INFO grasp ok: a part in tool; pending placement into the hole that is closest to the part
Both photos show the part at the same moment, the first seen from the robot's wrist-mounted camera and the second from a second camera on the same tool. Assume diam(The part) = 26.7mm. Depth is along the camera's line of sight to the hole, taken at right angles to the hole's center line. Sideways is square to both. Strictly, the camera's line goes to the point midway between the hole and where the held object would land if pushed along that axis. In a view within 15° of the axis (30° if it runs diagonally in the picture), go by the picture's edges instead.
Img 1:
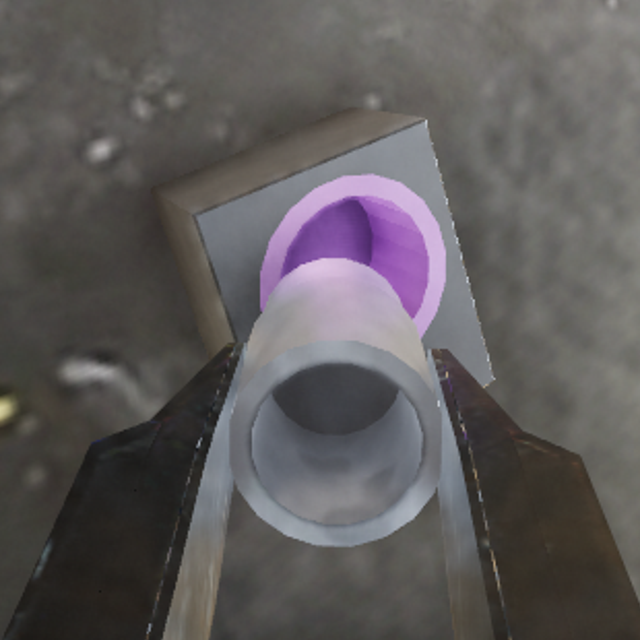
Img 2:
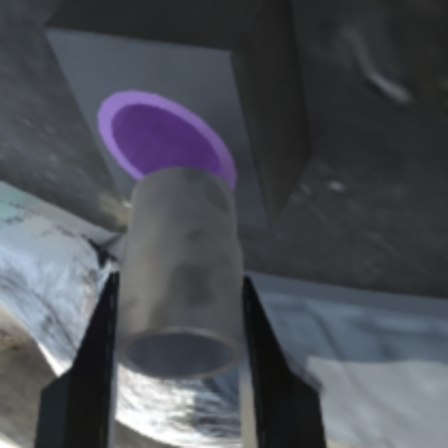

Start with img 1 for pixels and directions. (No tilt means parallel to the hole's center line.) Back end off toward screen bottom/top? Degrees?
Toward screen bottom, 16°
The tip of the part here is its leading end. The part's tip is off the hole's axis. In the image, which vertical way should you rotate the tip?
Down
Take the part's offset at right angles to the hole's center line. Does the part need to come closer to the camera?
No.
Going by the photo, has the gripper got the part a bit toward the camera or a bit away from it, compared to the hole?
A bit toward the camera, 7.1 mm.
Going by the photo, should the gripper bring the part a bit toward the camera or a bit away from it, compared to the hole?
A bit away from the camera, 7.1 mm.
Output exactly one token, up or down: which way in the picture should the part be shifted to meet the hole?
up
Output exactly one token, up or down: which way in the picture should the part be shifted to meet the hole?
up
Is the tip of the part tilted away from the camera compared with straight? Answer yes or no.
yes
